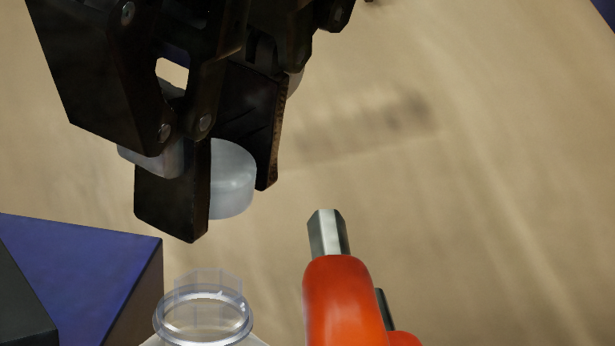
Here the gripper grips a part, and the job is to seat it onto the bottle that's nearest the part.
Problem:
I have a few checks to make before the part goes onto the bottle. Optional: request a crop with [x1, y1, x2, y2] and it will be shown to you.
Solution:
[80, 146, 280, 346]
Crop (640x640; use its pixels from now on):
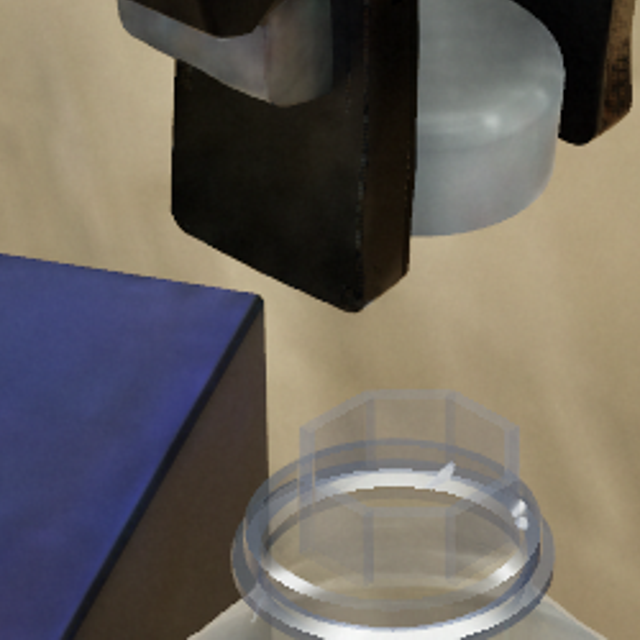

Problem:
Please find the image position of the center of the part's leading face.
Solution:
[406, 150]

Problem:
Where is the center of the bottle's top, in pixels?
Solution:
[410, 452]

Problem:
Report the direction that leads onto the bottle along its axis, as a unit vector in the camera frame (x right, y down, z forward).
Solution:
[-0.02, 0.85, 0.52]

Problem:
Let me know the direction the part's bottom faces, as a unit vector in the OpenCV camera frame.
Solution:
[-0.07, 0.83, 0.56]

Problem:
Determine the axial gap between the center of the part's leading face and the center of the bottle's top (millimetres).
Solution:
32.7

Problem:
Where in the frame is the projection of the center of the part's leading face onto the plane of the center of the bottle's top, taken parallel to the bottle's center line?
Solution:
[408, 453]

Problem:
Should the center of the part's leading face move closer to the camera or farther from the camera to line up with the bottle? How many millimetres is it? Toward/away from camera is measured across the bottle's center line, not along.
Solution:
0.1 mm farther

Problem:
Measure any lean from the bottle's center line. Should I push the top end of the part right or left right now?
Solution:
Left

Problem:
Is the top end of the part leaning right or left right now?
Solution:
Right

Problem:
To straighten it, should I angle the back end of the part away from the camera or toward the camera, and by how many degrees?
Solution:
Away from the camera, 2.7 degrees

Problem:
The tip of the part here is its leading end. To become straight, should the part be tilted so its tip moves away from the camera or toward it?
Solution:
It should be tilted so its tip moves toward the camera.
